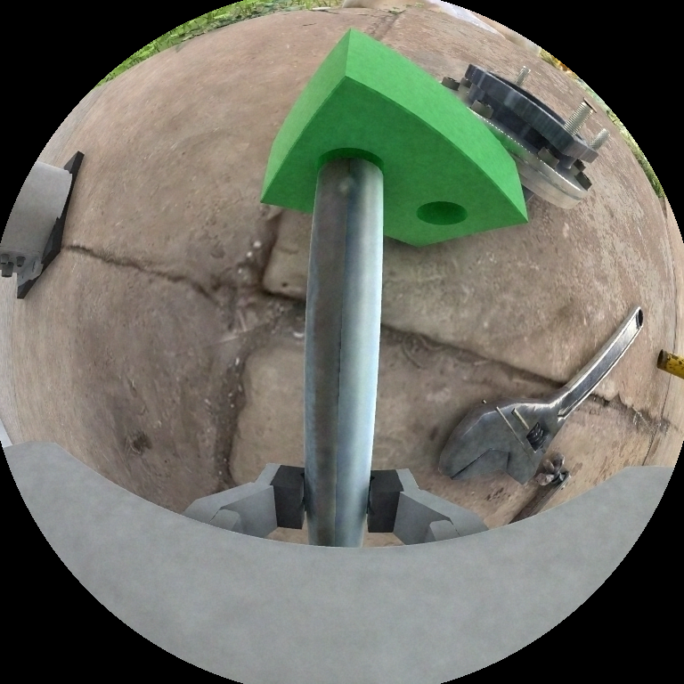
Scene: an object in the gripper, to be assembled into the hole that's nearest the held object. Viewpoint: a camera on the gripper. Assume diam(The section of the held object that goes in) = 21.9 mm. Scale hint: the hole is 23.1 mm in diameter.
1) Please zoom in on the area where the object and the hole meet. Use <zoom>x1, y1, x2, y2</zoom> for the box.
<zoom>110, 70, 470, 430</zoom>
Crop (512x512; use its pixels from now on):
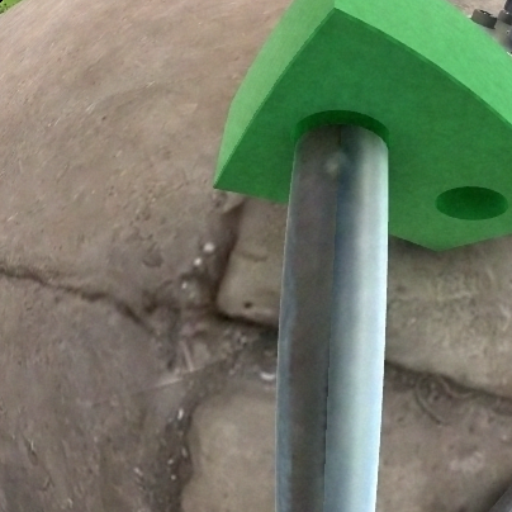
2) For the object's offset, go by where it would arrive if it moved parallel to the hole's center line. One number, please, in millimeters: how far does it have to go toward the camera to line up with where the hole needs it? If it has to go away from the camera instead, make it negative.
+2.7 mm
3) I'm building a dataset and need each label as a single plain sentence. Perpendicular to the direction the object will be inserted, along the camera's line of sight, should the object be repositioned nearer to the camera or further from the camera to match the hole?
It should be repositioned nearer to the camera.
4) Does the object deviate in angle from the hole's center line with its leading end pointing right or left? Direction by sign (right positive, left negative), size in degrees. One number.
-0.9
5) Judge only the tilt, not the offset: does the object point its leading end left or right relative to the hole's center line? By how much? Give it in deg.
left, 0.9°
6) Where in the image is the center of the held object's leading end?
(341, 149)
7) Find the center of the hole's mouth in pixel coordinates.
(341, 141)
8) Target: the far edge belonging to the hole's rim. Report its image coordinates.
(340, 166)
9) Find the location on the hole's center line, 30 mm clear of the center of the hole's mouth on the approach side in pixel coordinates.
(335, 259)
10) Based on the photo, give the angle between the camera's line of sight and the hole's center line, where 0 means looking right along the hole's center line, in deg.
52.9°
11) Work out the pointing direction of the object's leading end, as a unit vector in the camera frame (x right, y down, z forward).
[0.04, -1.00, -0.05]
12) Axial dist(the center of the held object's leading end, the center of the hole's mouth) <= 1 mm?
yes
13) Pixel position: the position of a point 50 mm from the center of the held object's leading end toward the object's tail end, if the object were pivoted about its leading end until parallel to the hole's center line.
(330, 360)
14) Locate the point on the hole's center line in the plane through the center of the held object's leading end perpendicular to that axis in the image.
(341, 143)
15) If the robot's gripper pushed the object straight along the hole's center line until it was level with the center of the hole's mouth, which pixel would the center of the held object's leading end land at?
(341, 147)
